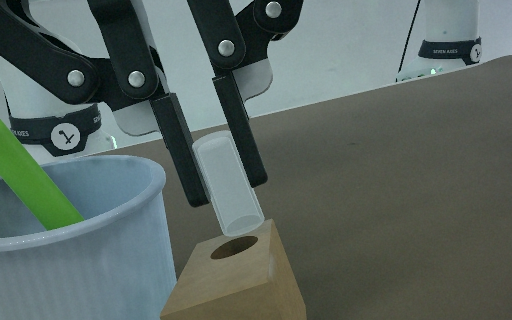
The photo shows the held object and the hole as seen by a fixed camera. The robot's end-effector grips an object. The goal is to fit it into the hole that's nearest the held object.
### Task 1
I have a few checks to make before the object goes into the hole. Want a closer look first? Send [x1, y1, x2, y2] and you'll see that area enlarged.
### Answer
[150, 100, 320, 270]
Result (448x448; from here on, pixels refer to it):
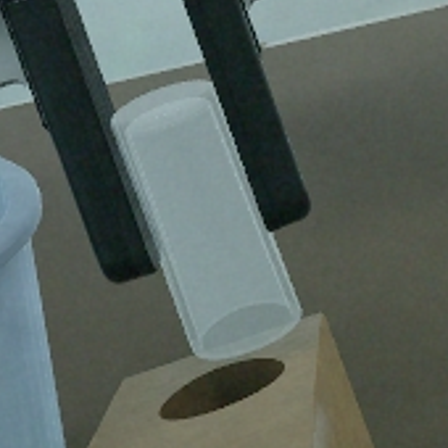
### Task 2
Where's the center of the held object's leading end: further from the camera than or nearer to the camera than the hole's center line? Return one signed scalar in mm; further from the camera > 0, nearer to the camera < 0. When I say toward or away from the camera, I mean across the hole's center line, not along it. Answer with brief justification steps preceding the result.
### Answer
Leading end at (246, 328), hole at (221, 387)
Gap along the axis ≈ 4.3 mm
Pushed straight in, it lands at (257, 356)
Its miss has a component of 14.9 px further from the camera
Scale that way ≈ 2.13 px/mm
Offset = 14.9 / 2.13 = 7.0 mm
=> +7.0
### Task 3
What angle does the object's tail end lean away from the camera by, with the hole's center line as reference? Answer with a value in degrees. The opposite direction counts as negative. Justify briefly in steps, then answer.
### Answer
If it were straight, the object would be seen about 75° from end-on
It's seen about 65° from end-on
Its tail end leans 75 - 65 = 10° nearer to the camera, so its leading end points further from the camera
=> -10
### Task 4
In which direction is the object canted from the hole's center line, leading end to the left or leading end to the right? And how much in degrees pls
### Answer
0°
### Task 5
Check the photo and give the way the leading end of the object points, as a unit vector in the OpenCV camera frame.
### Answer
[0.31, 0.90, 0.31]
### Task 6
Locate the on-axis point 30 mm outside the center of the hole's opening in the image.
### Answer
(139, 177)
